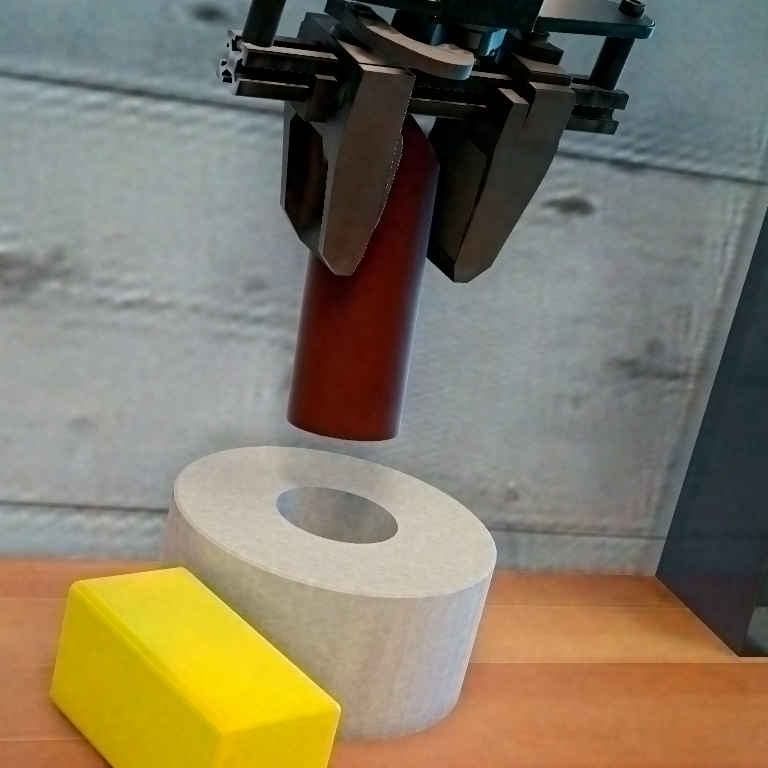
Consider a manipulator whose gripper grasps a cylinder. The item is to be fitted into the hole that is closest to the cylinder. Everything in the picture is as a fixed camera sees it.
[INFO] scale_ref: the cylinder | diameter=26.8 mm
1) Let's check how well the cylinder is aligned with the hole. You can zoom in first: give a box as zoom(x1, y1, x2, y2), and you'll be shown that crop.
zoom(140, 170, 580, 610)
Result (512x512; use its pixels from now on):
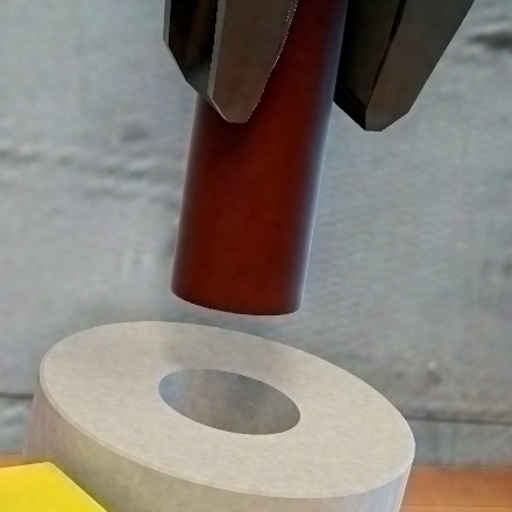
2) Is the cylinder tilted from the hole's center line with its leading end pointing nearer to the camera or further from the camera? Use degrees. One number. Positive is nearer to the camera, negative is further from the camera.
7
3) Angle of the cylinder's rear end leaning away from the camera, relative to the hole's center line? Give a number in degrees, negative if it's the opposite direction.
7
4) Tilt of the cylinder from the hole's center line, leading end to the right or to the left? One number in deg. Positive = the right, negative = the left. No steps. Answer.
5
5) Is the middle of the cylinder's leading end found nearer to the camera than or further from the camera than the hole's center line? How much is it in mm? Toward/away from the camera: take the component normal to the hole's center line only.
6.1 mm further
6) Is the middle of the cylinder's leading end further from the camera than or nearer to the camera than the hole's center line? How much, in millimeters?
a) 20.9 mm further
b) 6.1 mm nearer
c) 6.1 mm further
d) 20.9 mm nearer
c
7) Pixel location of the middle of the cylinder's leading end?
(235, 298)
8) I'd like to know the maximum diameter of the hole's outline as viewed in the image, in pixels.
145
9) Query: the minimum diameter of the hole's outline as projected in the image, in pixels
58
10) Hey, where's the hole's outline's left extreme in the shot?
(158, 384)
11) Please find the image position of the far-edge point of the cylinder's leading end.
(239, 283)
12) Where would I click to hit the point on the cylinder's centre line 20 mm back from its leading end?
(249, 201)
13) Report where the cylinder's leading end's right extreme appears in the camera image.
(301, 308)
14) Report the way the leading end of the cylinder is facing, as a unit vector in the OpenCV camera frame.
[-0.14, 0.97, 0.21]
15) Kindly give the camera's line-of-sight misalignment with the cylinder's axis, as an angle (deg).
76
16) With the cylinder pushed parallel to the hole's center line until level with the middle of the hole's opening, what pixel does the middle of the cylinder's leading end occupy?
(214, 385)
